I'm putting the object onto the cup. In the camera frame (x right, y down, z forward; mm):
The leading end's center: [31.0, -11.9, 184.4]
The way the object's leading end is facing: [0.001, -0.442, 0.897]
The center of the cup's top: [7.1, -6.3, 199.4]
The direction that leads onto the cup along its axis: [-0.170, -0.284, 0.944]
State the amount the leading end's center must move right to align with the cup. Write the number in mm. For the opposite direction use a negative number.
-21.4

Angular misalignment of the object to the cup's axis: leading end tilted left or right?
Right

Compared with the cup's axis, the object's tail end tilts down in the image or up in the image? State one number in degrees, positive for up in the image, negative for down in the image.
-9

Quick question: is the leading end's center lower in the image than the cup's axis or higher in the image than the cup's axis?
Higher
